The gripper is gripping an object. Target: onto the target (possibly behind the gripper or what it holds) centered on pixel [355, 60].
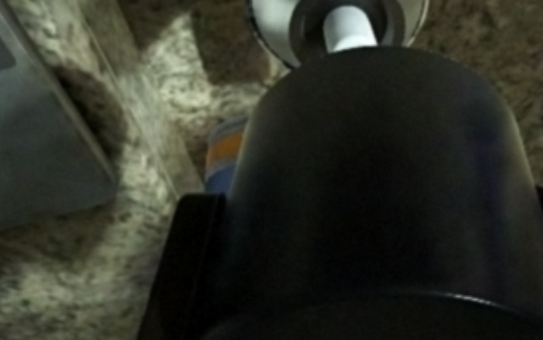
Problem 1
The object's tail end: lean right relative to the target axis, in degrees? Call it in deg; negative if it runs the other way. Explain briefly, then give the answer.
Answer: Leading end at (382, 163)
30 mm back along its center line: (383, 299)
If it were straight, that would be at (416, 292)
The difference has a component of 33.6 px left
At about 6.74 px/mm, that's 33.6 / 6.74 = 5.0 mm
Its tail end leans asin(5.0 / 30) = 10° that way, so its leading end points right
Final answer: -10
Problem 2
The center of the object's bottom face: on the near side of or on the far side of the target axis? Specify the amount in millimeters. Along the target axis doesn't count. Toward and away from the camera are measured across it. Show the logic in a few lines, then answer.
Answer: Leading end at (382, 163), target at (355, 60)
Gap along the axis ≈ 37.8 mm
Pushed straight on, it lands at (354, 60)
Its miss has a component of 0.3 px to the near side
Scale that way ≈ 3.66 px/mm
Offset = 0.3 / 3.66 = 0.1 mm
Final answer: 0.1 mm to the near side
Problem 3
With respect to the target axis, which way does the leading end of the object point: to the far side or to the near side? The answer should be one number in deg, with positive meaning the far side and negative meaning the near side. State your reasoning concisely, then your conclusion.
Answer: If it were straight, the object would be seen about 42° from end-on
It's seen about 43° from end-on
Its tail end leans 43 - 42 = 1° to the far side, so its leading end points to the near side
Final answer: -1
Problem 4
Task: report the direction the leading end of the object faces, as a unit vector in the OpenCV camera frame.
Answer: [-0.02, -0.65, 0.76]
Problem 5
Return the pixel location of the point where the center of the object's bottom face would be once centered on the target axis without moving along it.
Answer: (382, 163)
